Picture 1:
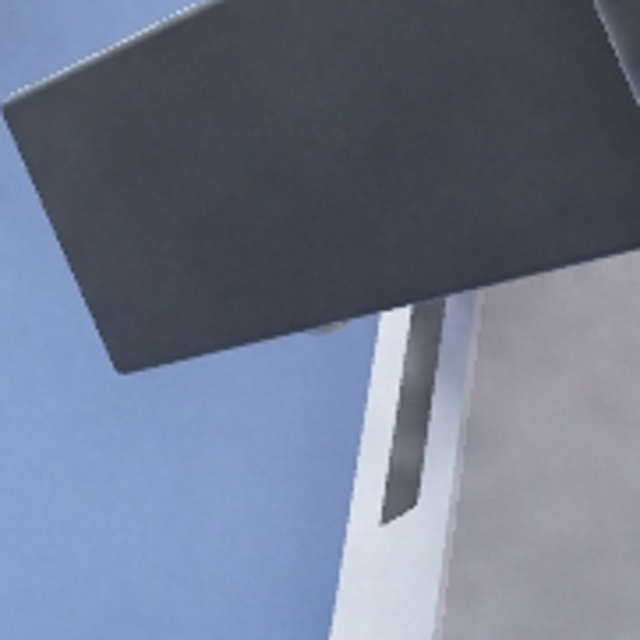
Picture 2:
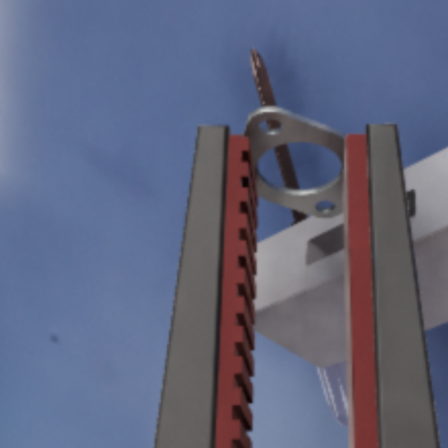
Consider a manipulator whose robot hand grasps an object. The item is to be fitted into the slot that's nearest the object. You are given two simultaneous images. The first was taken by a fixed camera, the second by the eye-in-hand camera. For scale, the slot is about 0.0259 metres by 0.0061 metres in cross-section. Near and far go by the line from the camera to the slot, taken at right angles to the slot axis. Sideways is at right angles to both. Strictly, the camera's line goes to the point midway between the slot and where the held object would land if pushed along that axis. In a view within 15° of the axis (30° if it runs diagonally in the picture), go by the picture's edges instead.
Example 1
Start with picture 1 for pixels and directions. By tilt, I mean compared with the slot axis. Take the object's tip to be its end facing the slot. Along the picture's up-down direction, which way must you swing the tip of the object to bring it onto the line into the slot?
Upward
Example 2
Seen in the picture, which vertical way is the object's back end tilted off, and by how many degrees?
Up, 19°
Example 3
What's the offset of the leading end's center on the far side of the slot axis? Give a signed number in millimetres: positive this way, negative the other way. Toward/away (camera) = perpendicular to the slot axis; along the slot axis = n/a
-1.4
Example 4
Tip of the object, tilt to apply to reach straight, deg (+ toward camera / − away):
-8°
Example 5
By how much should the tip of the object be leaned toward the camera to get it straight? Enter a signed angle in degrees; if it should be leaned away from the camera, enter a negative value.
-8°
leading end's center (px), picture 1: (347, 321)
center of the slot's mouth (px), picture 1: (418, 375)
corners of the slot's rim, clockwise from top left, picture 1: (418, 259), (455, 230), (418, 505), (378, 529)
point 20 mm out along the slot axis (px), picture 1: (205, 285)
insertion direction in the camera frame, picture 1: [0.89, 0.39, 0.25]
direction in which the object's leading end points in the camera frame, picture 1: [0.74, 0.67, 0.09]
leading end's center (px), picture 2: (332, 215)
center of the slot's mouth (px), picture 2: (358, 228)
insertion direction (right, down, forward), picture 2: [0.67, 0.51, 0.54]
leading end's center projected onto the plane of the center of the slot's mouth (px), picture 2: (361, 236)
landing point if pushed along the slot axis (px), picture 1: (432, 358)
